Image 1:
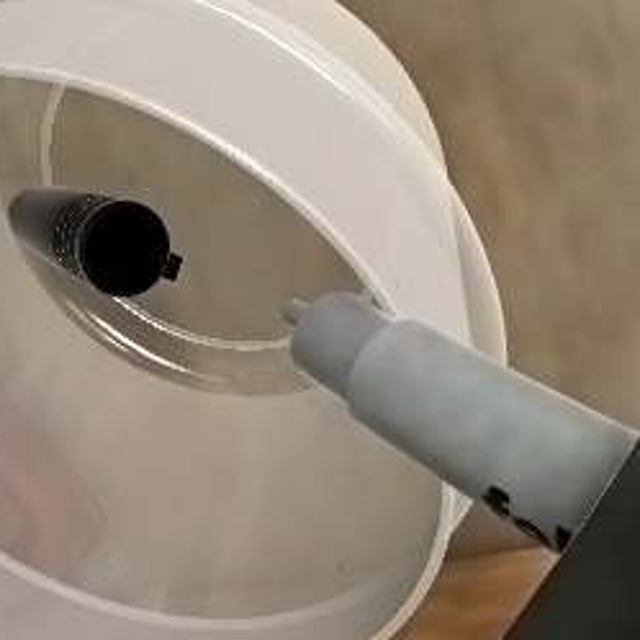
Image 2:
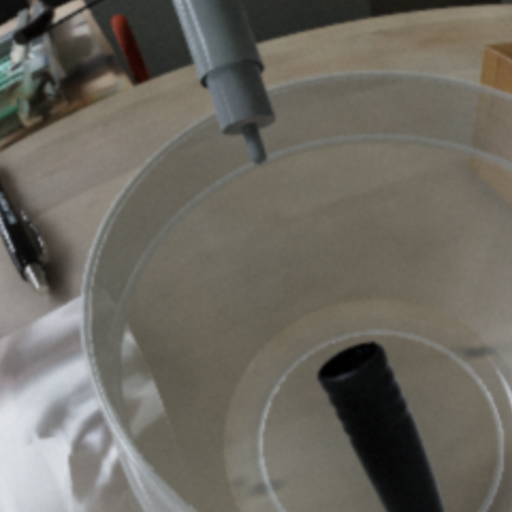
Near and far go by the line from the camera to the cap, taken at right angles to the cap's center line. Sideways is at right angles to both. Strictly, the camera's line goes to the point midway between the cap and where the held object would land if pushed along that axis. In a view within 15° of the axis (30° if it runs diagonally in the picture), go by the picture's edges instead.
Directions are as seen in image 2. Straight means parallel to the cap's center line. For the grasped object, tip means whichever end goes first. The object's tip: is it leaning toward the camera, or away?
toward

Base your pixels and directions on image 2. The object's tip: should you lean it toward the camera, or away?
away

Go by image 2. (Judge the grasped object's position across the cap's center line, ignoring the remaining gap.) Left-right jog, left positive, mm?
3 mm

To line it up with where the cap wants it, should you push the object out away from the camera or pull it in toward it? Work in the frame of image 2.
Pull in

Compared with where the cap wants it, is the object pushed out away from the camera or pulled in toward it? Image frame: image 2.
Pushed out

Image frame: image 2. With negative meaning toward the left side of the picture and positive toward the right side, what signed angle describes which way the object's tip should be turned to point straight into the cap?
+14.2°
